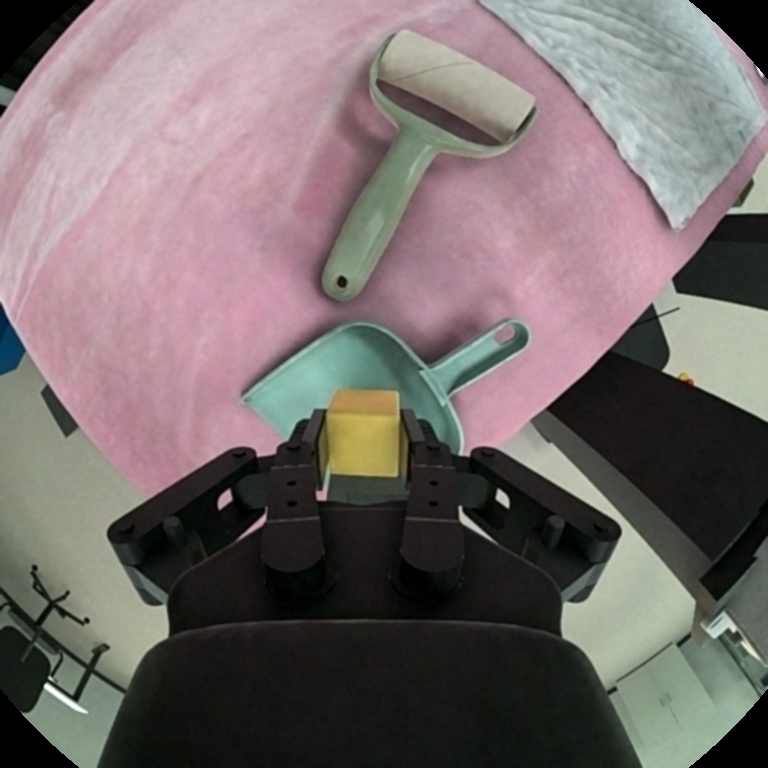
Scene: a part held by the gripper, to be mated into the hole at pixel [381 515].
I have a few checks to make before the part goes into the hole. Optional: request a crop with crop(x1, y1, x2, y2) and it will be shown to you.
crop(270, 380, 460, 570)
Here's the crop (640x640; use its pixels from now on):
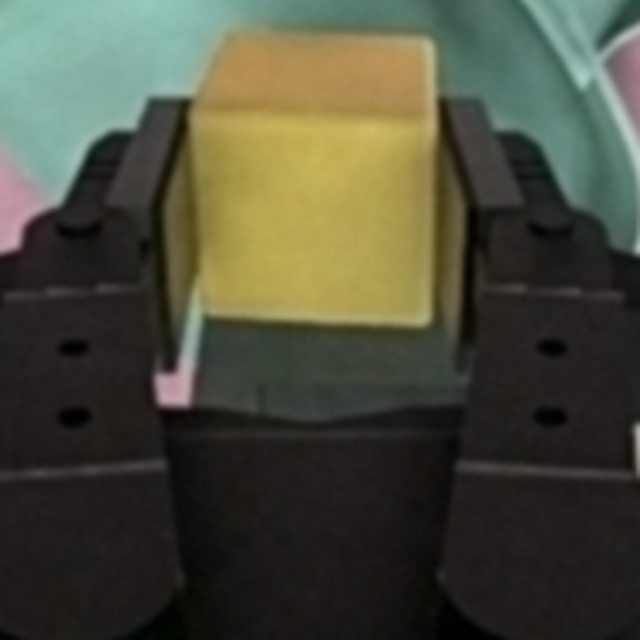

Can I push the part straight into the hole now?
No. Turn the part 5° counterclockwise, as seen from its rear end. Move the part 7.7 mm right and 20.9 mm to the near side. Then push it straight in.

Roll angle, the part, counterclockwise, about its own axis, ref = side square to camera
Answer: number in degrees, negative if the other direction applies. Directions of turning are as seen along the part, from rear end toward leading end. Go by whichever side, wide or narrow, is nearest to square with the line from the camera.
-4
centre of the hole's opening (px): (374, 456)
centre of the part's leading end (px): (323, 266)
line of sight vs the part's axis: 60°
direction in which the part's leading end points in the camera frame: [-0.02, 0.95, 0.30]
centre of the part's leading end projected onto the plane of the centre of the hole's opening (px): (323, 370)
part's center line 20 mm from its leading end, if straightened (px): (323, 144)
